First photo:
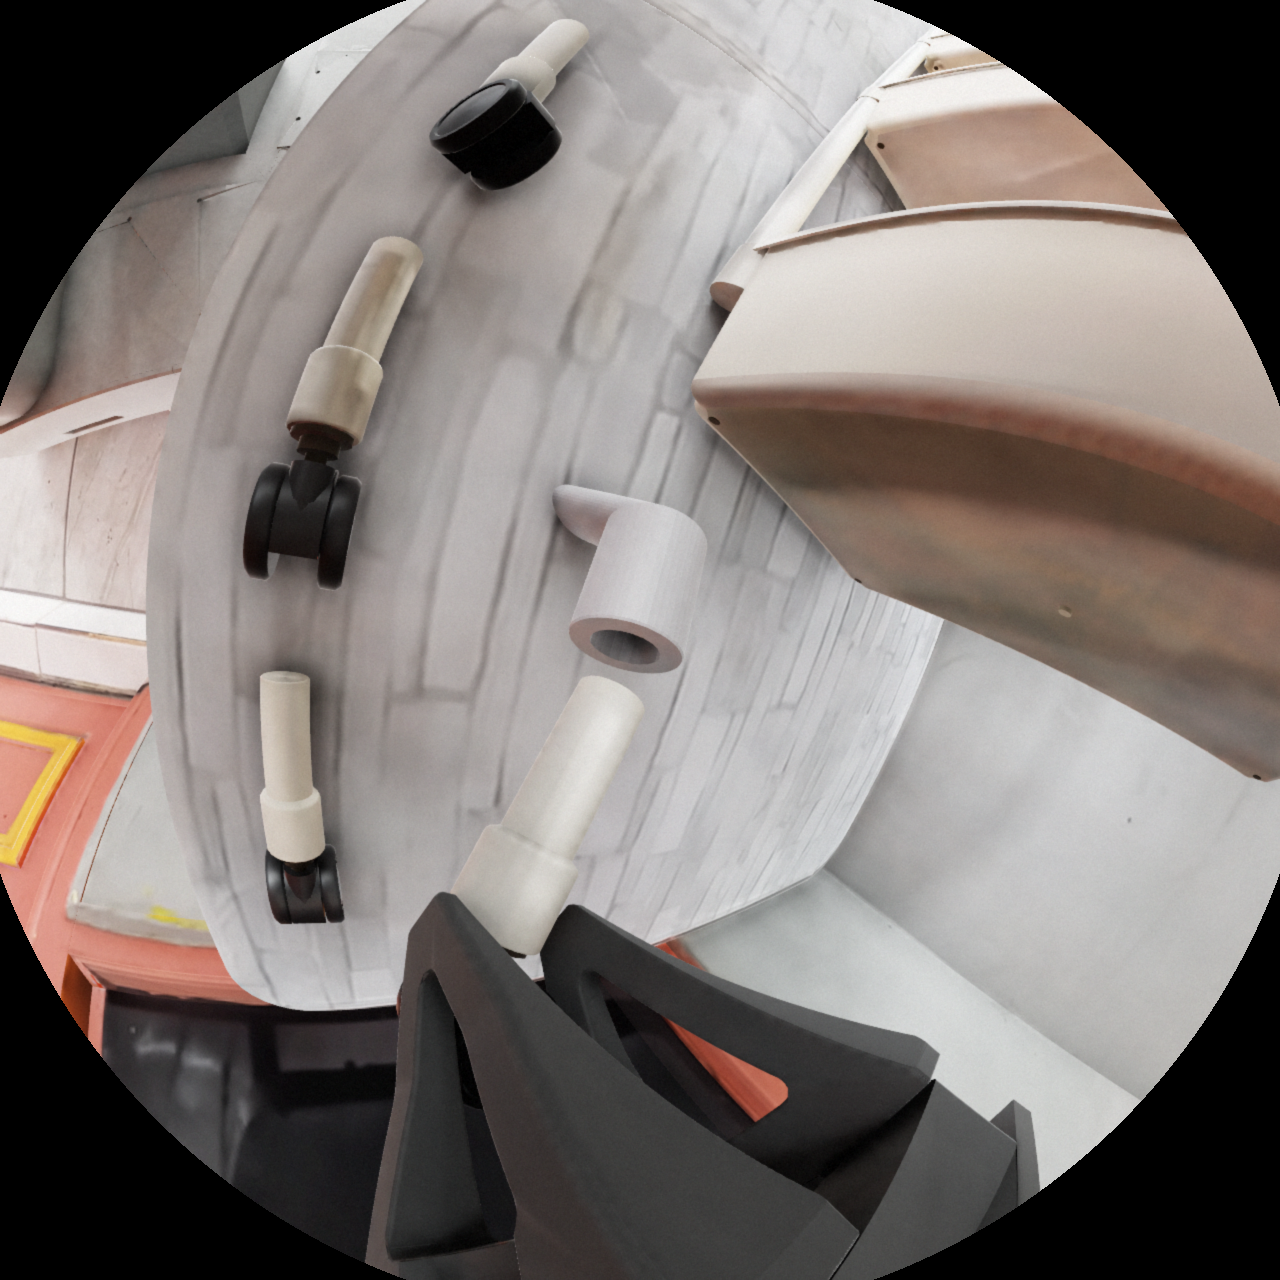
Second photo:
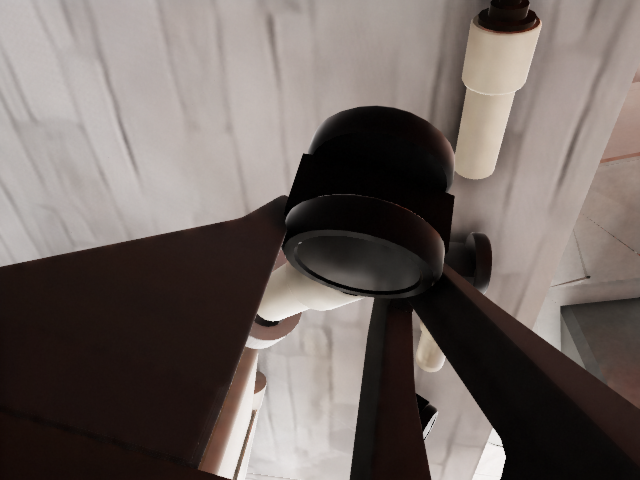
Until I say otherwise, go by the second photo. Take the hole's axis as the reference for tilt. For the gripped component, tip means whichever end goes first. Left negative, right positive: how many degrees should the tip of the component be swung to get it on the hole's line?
12°
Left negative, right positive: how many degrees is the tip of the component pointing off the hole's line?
-12°
